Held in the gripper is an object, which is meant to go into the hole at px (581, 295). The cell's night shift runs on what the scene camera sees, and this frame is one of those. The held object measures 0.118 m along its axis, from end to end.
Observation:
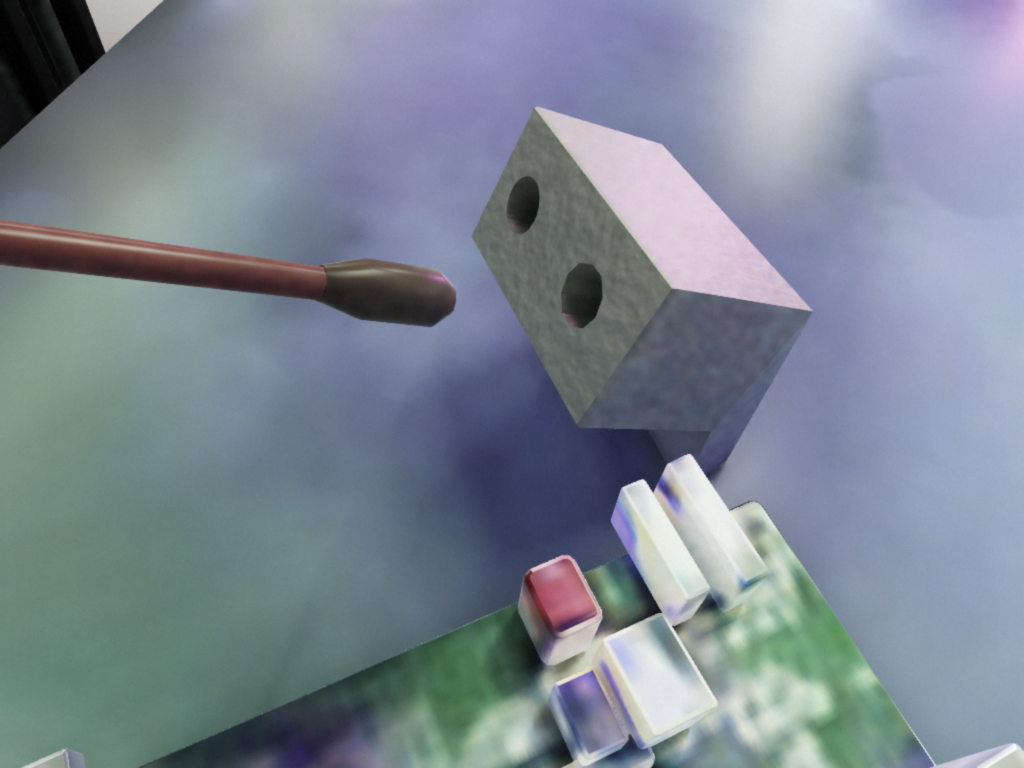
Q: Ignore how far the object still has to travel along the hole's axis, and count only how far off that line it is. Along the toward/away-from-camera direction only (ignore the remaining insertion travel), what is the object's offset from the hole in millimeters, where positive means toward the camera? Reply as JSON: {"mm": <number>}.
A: {"mm": 9.4}
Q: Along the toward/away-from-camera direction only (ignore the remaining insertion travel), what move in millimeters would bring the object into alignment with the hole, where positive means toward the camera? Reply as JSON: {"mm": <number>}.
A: {"mm": -9.4}
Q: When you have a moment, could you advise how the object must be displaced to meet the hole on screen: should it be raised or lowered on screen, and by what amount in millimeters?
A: Raised, 3.7 mm
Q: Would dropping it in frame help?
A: No
